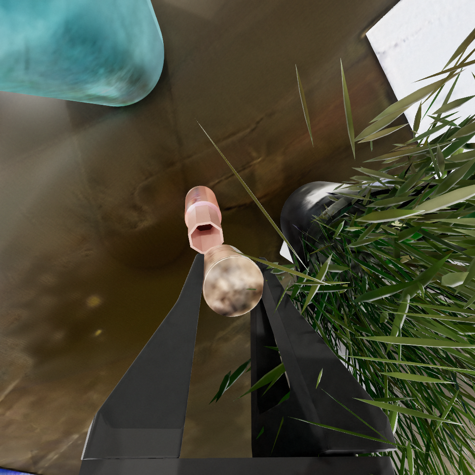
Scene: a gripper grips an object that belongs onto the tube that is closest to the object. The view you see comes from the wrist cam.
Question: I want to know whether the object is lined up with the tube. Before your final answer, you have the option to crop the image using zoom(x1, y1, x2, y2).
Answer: zoom(130, 170, 320, 360)
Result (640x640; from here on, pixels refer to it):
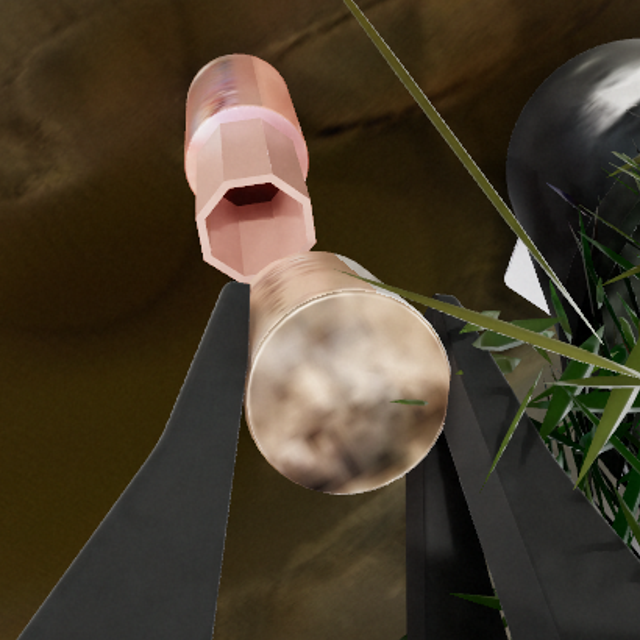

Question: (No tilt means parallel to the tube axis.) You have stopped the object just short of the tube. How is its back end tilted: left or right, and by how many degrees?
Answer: Right, 4.0°

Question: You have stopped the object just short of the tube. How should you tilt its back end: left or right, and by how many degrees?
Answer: Left, 4.0°

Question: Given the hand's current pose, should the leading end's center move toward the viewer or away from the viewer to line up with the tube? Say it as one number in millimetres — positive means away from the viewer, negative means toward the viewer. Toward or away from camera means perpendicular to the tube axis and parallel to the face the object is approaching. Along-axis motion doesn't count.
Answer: -12

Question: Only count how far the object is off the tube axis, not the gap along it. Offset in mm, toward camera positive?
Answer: -12 mm

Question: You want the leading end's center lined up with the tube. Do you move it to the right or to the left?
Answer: Left

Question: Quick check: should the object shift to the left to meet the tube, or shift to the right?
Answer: It should shift to the left.

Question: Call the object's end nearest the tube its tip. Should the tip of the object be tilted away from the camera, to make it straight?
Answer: No

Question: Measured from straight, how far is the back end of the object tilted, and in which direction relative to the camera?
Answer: 17.2°, toward the camera
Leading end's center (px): (312,330)
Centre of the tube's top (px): (256,229)
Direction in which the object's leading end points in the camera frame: [-0.19, -0.11, 0.98]
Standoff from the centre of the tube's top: 16 mm
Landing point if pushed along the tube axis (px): (301,284)
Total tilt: 17.7 degrees
